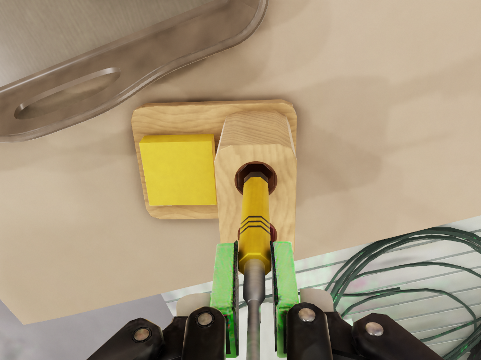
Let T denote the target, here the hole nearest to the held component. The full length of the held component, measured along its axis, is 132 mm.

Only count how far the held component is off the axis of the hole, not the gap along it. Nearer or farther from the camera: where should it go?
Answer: farther

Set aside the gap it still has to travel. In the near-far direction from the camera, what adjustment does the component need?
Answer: Move it farther from the camera.

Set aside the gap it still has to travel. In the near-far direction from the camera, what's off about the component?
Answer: It's too near the camera.
